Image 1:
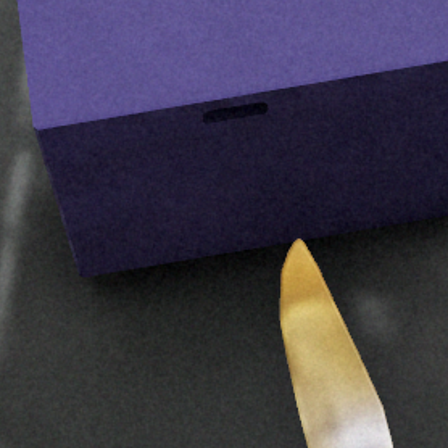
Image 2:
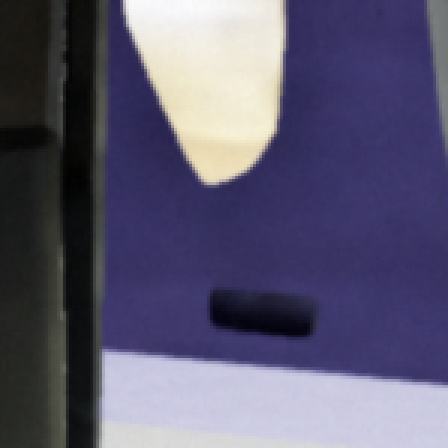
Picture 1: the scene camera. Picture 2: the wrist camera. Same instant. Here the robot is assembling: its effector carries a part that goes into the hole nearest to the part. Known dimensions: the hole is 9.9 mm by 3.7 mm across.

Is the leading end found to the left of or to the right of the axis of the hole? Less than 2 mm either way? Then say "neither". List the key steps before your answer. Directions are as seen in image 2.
Leading end at [213, 181], hole at [264, 312]
Gap along the axis ≈ 19.9 mm
Pushed straight in, it lands at [202, 259]
Its miss has a component of 69.6 px left
Scale that way ≈ 11.28 px/mm
Offset = 69.6 / 11.28 = 6.2 mm
Answer: Left
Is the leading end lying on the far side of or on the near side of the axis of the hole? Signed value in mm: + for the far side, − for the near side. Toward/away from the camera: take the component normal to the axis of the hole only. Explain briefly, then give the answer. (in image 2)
Image 2: leading end at [213, 181], hole at [264, 312]
Image 1: leading end at [296, 237], hole at [235, 112]
Let g be the gap along the axis, d the offset away from image 2's camera, and s the offset to the right in image 2
s ≈ -6.2 mm
In image 2 it looks 8.6 mm out along the axis: 0.29 g + 0.96 d + 0.05 s = 8.6
In image 1 it looks 19.3 mm out along the axis: 0.87 g + 0.49 d - 0.07 s = 19.3
Solving: g = 19.8 mm, d = 3.3 mm
Answer: +3.3
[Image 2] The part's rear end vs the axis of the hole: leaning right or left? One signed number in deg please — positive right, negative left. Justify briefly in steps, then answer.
Leading end at [213, 181]
20 mm back along its center line: [221, 83]
If it were straight, that would be at [225, 87]
The difference has a component of 4.8 px left
At about 13.34 px/mm, that's 4.8 / 13.34 = 0.4 mm
Its rear end leans asin(0.4 / 20) = 1° that way, so its leading end points right
Answer: -1
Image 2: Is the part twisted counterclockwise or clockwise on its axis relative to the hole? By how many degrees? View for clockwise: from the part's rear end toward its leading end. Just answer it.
Clockwise, 3°
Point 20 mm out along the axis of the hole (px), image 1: [255, 232]
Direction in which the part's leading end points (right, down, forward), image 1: [-0.17, -0.87, 0.46]
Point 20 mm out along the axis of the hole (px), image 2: [280, 237]
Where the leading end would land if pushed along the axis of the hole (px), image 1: [274, 119]
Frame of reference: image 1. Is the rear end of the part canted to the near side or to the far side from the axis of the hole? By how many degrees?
Far side, 1°
